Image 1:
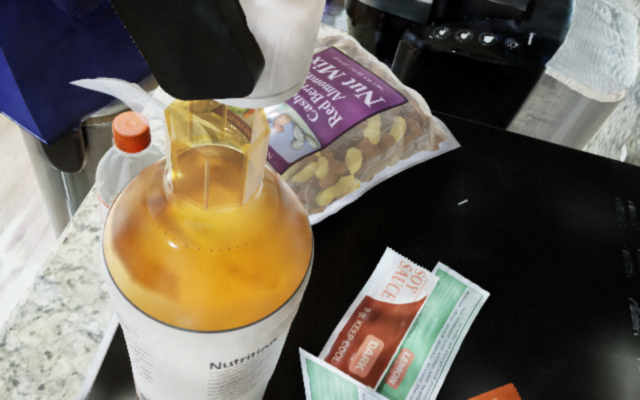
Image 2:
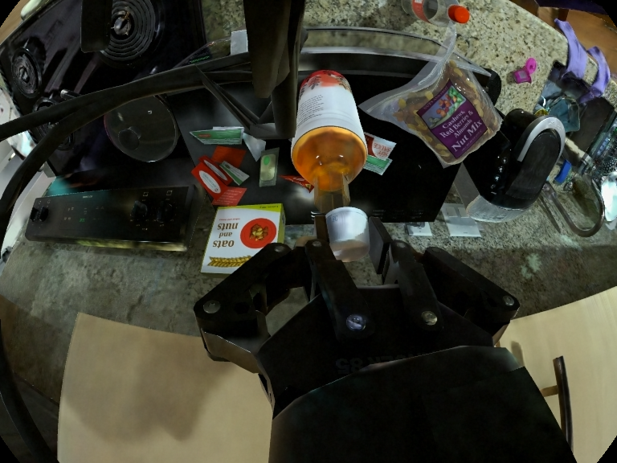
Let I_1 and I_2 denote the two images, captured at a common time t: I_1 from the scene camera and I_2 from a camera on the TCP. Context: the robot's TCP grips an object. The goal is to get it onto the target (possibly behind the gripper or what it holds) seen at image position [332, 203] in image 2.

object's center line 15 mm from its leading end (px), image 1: x=251, y=5
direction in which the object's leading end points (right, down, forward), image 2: [0.04, -0.82, 0.57]
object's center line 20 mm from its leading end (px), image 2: x=346, y=246
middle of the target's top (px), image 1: x=217, y=120
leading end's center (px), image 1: x=244, y=57
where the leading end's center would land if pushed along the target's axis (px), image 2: x=343, y=206
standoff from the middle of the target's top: 13.7 mm
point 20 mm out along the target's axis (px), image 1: x=221, y=55
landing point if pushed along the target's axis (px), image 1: x=240, y=100
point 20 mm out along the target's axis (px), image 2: x=334, y=225
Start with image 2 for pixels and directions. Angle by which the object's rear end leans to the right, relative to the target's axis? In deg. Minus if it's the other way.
-2
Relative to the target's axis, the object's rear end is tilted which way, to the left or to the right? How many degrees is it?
left, 2°
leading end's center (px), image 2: x=345, y=221
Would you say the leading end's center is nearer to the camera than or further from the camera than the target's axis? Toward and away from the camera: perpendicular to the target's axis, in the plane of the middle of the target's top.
further
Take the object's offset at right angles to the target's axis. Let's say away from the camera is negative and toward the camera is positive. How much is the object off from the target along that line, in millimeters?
-4.2 mm
